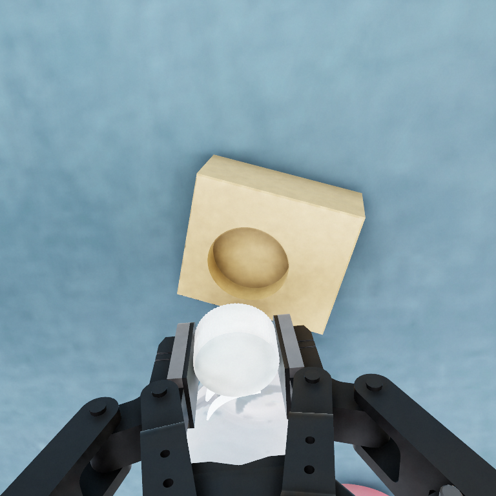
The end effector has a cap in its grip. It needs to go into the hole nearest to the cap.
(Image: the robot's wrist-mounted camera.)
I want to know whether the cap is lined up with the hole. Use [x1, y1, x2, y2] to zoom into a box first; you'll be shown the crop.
[120, 190, 330, 400]
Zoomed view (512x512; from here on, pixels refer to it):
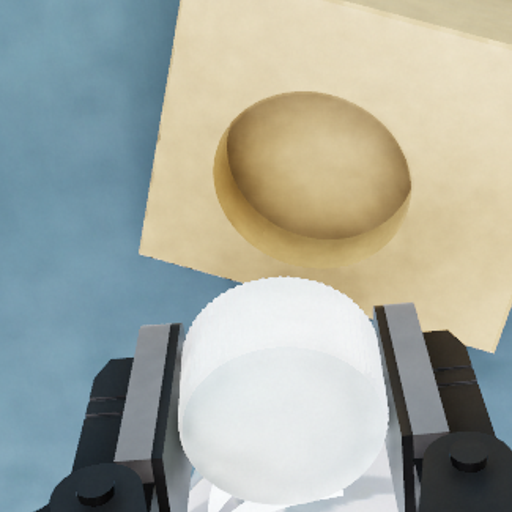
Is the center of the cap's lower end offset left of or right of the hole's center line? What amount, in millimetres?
right, 4.9 mm
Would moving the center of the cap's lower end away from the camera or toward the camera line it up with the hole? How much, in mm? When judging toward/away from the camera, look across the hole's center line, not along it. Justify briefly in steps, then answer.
Leading end at (281, 358), hole at (310, 183)
Gap along the axis ≈ 31.3 mm
Pushed straight in, it lands at (313, 258)
Its miss has a component of 70.2 px away from the camera
Scale that way ≈ 4.54 px/mm
Offset = 70.2 / 4.54 = 15.5 mm
=> toward, 15.5 mm
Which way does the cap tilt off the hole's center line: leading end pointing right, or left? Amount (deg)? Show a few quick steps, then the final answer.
Leading end at (281, 358)
10 mm back along its center line: (282, 397)
If it were straight, that would be at (268, 396)
The difference has a component of 13.3 px right
At about 6.33 px/mm, that's 13.3 / 6.33 = 2.1 mm
Its tail end leans asin(2.1 / 10) = 12° that way, so its leading end points left
=> left, 12°
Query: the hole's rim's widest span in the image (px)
201 px
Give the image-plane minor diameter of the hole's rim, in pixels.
173 px
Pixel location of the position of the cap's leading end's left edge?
(184, 338)
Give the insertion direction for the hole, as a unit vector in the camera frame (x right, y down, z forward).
[0.17, -0.44, 0.88]
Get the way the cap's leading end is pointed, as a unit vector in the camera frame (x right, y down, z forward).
[-0.05, -0.45, 0.89]
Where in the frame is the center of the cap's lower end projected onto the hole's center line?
(277, 276)
